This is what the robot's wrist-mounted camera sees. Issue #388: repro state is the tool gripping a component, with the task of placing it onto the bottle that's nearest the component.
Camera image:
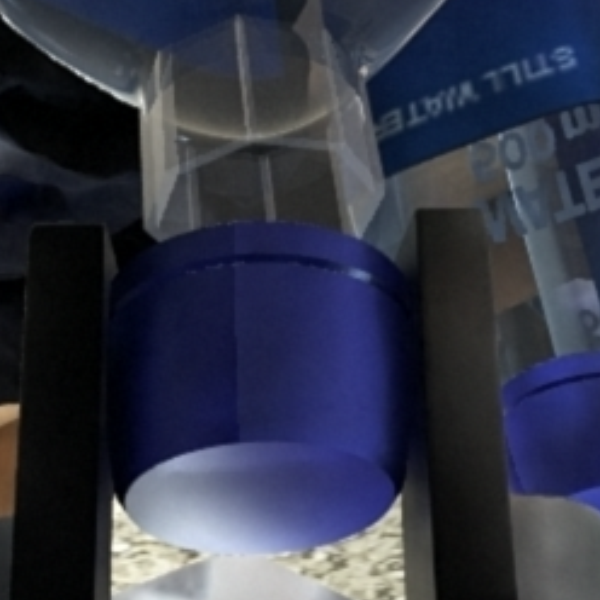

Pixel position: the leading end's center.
(258, 300)
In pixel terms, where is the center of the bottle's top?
(266, 211)
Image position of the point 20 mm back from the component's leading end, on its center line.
(261, 486)
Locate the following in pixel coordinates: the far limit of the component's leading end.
(268, 374)
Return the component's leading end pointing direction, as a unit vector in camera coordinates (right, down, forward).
[-0.06, -0.74, 0.67]
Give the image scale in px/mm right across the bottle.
9.3
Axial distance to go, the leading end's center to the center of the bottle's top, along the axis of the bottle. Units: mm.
9.6 mm
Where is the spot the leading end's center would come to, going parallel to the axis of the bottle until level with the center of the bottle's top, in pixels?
(250, 225)
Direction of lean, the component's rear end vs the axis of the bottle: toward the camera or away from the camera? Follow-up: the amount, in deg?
Away, 1°
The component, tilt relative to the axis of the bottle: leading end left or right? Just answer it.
Right
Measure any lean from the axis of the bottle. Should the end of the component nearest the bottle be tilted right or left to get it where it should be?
left
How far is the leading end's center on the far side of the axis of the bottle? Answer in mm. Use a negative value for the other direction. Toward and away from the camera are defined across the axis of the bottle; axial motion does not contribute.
2.3
